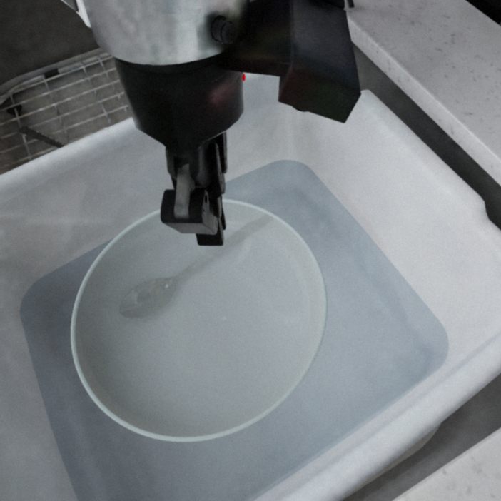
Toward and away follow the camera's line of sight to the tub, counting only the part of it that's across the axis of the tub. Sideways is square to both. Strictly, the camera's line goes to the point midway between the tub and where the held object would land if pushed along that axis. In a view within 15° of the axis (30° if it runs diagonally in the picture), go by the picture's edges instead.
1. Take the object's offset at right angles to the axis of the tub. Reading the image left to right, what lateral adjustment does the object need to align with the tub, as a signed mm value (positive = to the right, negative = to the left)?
+11.0 mm

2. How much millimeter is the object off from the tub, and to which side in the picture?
11.0 mm to the left

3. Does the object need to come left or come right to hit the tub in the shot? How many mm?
Right, 11.0 mm

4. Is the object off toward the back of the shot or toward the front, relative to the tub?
Toward the front

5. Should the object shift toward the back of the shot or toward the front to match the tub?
Toward the back
